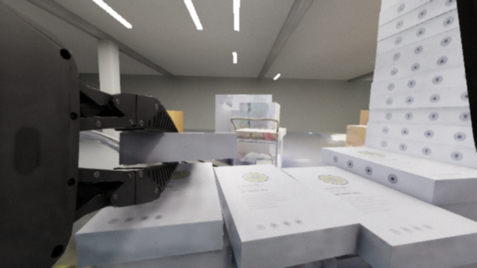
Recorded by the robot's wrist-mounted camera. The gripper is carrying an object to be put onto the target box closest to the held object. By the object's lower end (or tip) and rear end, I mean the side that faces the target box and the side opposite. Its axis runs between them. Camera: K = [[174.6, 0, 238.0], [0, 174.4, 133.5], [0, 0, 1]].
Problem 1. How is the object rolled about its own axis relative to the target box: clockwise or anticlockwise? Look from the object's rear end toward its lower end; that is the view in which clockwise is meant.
Anticlockwise
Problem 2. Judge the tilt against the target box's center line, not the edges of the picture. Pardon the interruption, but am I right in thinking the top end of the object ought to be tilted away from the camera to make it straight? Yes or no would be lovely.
No
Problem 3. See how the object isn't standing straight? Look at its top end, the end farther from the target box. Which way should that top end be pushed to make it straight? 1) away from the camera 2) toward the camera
2
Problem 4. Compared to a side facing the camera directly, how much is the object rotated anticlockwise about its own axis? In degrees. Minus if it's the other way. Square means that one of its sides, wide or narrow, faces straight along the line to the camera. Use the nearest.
4.4
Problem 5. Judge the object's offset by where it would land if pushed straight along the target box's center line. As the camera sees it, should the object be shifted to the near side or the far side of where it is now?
the near side
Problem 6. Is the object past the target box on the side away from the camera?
Yes
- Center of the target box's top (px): (173, 182)
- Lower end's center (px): (178, 157)
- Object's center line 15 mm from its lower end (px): (178, 147)
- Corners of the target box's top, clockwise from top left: (73, 234), (149, 163), (211, 162), (223, 219)
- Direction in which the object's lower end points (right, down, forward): [0.03, 1.00, -0.07]
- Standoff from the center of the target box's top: 27.8 mm
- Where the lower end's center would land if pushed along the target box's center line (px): (178, 175)
